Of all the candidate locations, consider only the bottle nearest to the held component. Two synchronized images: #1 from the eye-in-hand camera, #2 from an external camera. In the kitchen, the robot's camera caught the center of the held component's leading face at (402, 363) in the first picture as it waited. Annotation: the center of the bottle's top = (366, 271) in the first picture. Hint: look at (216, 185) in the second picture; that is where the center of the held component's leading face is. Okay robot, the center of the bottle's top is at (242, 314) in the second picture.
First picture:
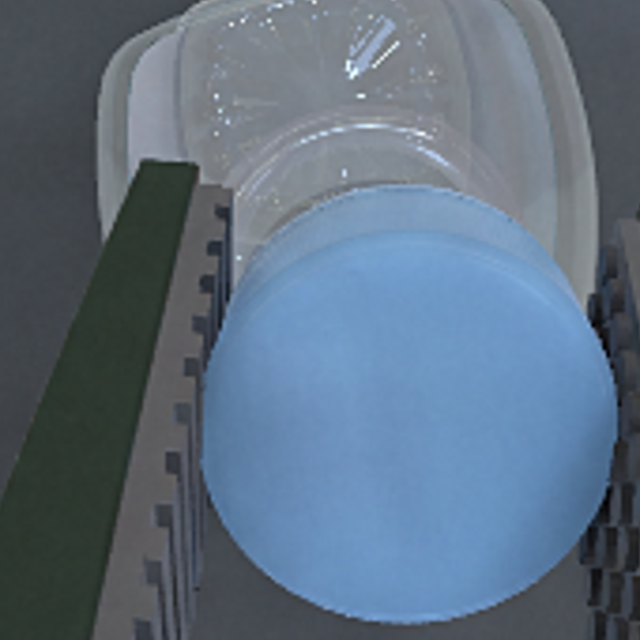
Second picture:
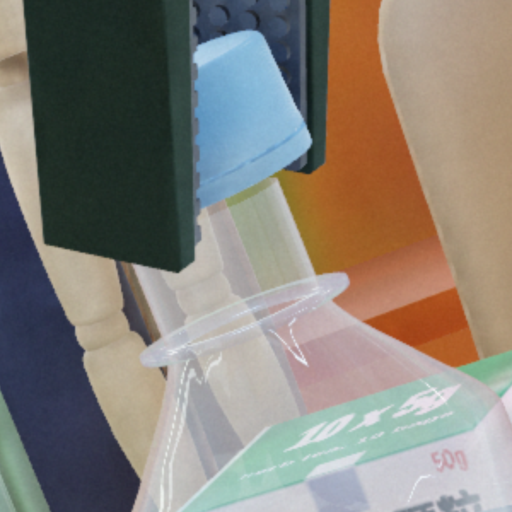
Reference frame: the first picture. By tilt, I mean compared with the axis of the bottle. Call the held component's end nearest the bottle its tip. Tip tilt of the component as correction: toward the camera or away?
As correction, the tip should be tilted 1.7° toward the camera.
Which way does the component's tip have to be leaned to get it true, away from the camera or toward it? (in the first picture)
Toward
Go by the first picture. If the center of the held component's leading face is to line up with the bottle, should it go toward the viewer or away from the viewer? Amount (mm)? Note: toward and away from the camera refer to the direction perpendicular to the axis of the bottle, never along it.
toward, 3.5 mm
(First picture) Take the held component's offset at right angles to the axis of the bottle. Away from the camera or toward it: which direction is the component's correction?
Toward the camera.
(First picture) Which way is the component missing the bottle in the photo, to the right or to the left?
It's missing it to the right.
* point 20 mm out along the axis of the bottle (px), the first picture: (380, 330)
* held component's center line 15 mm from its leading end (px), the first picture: (408, 425)
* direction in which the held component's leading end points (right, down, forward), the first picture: [-0.01, -0.20, 0.98]
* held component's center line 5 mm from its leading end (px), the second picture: (202, 155)
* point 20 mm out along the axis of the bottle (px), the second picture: (192, 191)
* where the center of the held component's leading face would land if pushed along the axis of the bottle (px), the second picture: (264, 305)
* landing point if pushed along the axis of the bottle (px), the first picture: (384, 301)
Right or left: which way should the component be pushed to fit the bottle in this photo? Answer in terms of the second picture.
It should be pushed to the left.
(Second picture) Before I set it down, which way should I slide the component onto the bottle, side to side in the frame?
Left
